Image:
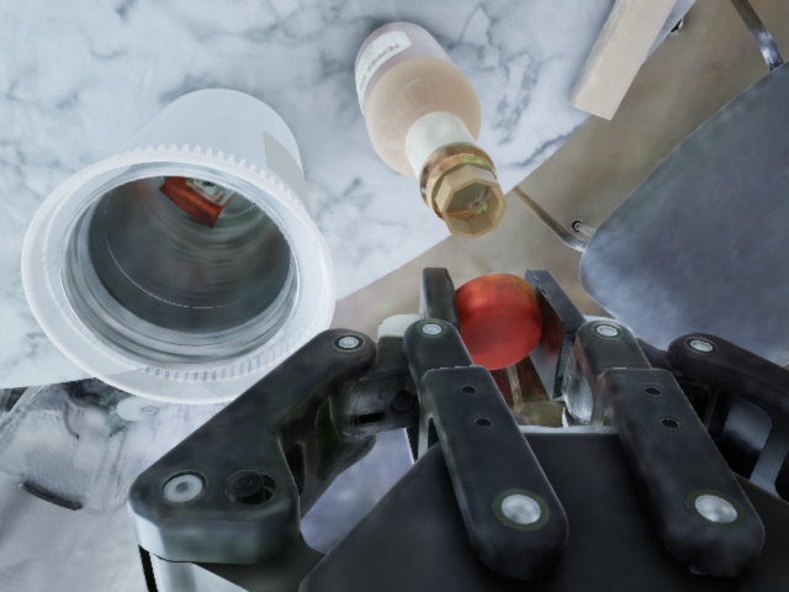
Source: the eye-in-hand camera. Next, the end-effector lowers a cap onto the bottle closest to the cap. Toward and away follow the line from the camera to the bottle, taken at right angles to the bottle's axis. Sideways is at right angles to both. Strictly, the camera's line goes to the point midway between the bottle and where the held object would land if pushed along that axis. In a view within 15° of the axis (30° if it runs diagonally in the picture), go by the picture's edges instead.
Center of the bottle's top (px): [474, 209]
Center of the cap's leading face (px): [489, 307]
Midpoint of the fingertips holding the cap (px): [482, 297]
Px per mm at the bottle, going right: 3.3
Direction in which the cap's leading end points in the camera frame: [-0.05, -0.62, 0.78]
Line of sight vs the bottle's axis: 31 degrees

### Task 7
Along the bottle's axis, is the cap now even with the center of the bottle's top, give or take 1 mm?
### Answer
No
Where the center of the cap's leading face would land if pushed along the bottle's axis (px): [463, 251]
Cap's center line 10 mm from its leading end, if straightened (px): [499, 329]

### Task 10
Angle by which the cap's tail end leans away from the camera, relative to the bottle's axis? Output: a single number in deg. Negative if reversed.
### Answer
1

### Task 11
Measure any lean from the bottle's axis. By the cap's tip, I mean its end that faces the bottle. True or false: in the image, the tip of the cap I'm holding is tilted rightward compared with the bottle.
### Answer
True

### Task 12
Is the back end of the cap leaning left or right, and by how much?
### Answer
Left, 6°

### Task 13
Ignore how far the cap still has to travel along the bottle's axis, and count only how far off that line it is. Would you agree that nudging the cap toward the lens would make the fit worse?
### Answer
No

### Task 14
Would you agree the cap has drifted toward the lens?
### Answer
No
